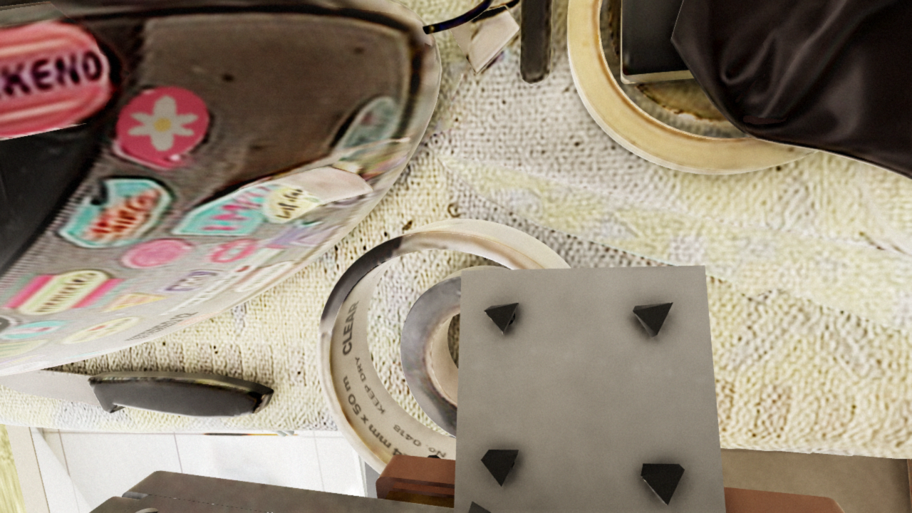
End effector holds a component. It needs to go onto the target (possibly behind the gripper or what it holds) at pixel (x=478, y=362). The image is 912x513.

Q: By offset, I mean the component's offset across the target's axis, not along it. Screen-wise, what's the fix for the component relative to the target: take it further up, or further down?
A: Take it further down on the screen.
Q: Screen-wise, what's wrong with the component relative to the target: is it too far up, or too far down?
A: It's too far up on the screen.
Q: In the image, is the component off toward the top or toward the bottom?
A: Top
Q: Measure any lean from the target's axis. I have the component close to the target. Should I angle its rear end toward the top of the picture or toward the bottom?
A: Top
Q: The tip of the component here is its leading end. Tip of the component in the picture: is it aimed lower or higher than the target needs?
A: higher
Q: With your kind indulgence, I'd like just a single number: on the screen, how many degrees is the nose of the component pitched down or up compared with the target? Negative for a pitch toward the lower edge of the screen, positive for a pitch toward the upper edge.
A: +3°
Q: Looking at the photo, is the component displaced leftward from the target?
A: Yes
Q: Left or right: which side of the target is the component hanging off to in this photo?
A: left
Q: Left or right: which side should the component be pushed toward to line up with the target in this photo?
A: right
